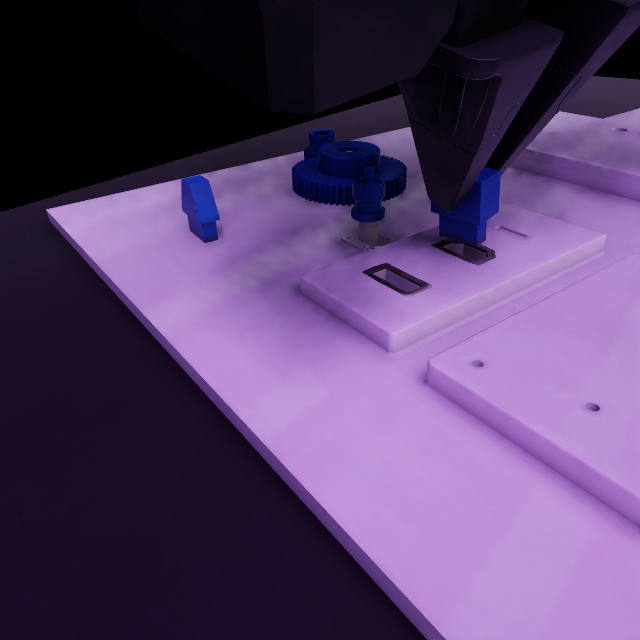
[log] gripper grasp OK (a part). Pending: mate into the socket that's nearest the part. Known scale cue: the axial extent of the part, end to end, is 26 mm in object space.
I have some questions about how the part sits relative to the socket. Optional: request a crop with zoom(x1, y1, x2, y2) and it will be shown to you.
zoom(390, 180, 500, 290)
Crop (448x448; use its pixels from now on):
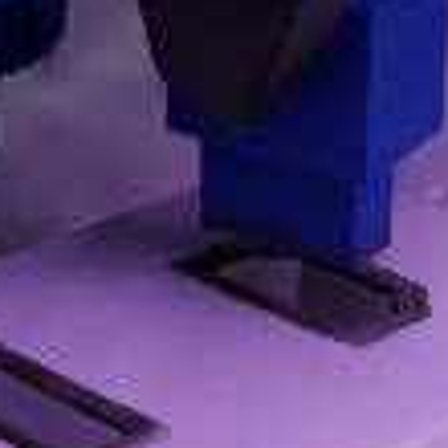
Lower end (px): [300, 229]
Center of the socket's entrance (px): [311, 283]
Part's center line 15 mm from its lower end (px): [302, 81]
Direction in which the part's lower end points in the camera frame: [0.14, 0.79, 0.60]
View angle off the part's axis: 60°
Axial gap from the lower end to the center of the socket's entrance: 6 mm
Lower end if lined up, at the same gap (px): [319, 220]
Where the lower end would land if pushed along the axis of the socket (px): [293, 293]
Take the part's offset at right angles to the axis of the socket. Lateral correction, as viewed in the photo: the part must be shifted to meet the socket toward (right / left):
Right
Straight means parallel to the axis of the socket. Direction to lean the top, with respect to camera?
Away from the camera.
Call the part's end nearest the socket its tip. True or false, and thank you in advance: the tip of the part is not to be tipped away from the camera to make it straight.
True
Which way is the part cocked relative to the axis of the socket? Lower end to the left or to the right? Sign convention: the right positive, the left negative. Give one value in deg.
5
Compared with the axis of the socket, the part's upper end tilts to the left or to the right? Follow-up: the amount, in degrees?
Left, 5°
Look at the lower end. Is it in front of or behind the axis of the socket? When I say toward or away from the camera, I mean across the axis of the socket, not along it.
In front
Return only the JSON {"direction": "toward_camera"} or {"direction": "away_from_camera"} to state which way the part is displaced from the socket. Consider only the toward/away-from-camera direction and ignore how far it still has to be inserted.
{"direction": "toward_camera"}
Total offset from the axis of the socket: 3 mm
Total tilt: 8°
